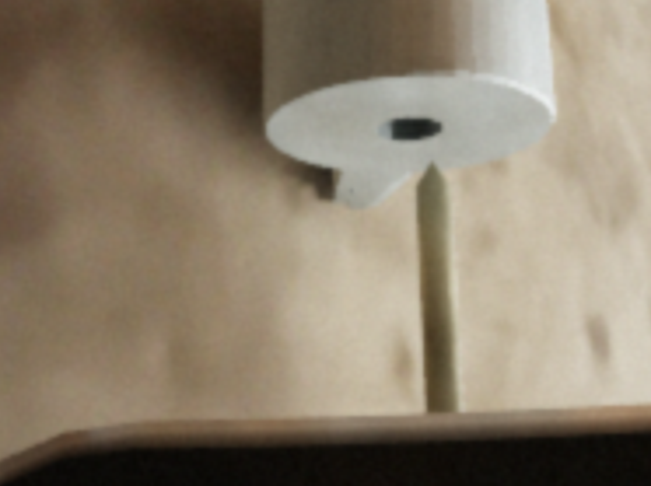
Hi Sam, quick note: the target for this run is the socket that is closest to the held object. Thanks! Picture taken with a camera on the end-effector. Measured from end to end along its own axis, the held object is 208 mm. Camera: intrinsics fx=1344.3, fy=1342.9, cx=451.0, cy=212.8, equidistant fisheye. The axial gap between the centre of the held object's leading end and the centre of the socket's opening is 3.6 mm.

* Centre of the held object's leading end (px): (432, 160)
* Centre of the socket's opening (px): (409, 129)
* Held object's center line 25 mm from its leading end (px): (443, 392)
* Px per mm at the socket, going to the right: 9.3
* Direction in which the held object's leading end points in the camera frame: [-0.05, -0.96, 0.29]
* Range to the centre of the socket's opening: 14.4 cm
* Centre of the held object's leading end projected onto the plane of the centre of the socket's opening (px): (431, 128)
